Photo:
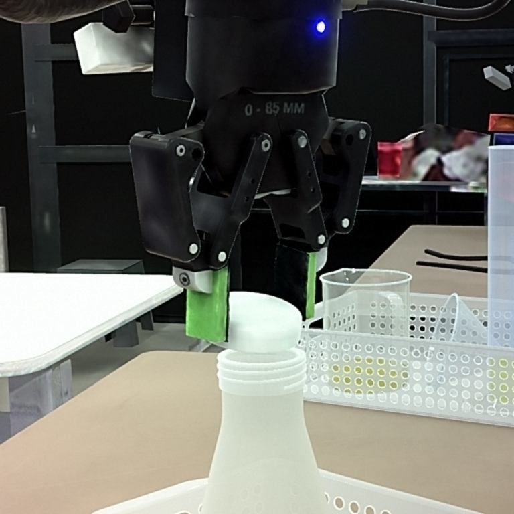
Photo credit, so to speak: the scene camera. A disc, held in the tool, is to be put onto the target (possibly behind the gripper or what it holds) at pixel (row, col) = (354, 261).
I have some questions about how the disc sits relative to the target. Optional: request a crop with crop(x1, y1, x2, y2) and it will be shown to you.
crop(180, 250, 390, 460)
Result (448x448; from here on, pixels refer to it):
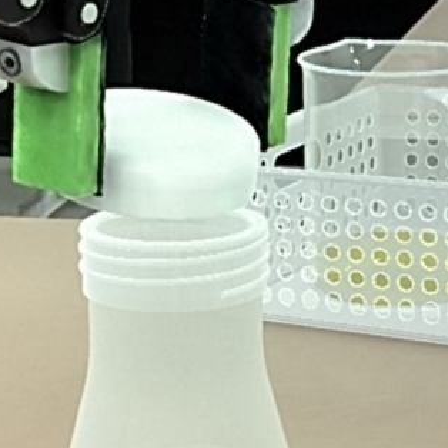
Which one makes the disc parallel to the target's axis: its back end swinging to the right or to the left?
Left
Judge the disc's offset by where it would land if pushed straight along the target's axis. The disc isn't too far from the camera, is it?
Yes, it is.
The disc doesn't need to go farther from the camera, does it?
No, it doesn't.
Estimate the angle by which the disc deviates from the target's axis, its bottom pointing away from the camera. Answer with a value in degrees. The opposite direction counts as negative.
9
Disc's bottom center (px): [146, 179]
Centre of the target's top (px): [173, 222]
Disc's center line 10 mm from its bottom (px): [151, 140]
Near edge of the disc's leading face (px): [144, 220]
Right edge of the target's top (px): [270, 219]
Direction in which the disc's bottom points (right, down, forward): [-0.11, 0.95, 0.30]
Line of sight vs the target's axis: 77 deg
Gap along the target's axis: 8.2 mm
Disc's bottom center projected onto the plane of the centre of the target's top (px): [147, 212]
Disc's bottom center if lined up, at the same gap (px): [173, 188]
